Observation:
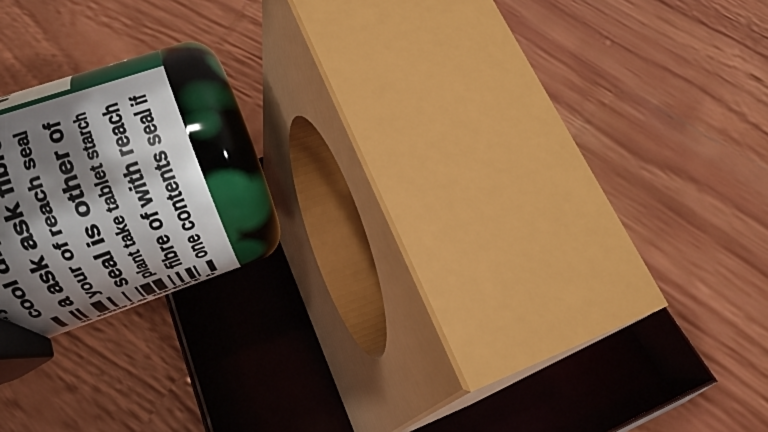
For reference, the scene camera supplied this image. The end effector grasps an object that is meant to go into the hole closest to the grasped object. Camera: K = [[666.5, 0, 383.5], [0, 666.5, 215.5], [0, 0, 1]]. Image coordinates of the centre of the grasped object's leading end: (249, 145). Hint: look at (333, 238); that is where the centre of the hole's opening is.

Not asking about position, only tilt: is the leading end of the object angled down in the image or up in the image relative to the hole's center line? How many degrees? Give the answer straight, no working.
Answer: 2.3° up
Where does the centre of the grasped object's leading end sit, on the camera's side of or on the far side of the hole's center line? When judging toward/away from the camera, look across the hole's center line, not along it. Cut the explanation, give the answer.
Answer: far side
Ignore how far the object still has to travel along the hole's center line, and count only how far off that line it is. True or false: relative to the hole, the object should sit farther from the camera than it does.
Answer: False
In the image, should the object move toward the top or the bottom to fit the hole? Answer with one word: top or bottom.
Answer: bottom
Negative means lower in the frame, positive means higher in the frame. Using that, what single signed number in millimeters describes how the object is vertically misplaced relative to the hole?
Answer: +23.9 mm
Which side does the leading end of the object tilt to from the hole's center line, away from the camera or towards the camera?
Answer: towards
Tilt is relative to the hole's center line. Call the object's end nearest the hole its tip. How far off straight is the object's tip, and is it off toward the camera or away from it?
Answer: 5.6°, toward the camera
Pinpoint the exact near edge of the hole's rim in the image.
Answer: (368, 241)
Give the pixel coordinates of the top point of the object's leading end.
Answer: (212, 46)
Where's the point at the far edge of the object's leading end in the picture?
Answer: (247, 152)
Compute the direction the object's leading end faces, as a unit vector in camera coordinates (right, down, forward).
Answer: [0.92, -0.34, 0.20]
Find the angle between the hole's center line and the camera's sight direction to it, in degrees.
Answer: 77.7
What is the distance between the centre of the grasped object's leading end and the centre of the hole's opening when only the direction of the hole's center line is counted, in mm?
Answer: 7.4
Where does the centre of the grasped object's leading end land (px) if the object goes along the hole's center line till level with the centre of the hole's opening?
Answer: (280, 136)
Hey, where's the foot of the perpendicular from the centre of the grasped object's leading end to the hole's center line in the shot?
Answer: (298, 250)
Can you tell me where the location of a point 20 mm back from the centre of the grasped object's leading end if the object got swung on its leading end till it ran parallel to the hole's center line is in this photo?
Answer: (158, 170)
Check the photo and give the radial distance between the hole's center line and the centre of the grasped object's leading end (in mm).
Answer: 31.1
